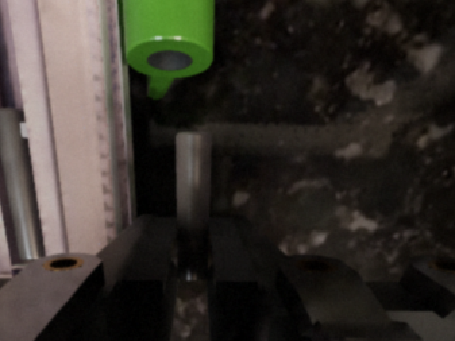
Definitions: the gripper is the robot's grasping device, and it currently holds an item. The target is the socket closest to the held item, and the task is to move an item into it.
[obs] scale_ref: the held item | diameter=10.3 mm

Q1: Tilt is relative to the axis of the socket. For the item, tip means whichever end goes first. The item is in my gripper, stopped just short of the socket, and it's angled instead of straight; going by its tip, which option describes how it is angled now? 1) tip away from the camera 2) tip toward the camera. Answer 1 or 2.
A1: 2

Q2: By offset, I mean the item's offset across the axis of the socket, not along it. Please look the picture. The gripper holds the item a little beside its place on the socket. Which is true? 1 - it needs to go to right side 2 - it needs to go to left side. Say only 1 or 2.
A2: 2

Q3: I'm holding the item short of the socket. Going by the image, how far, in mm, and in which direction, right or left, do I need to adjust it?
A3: 6.6 mm, left

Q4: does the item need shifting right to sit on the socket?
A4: no

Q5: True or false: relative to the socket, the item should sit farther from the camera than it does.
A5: True

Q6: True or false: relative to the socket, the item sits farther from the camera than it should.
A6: False

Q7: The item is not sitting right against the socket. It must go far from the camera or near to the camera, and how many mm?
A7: Far from the camera, by 1.8 mm.
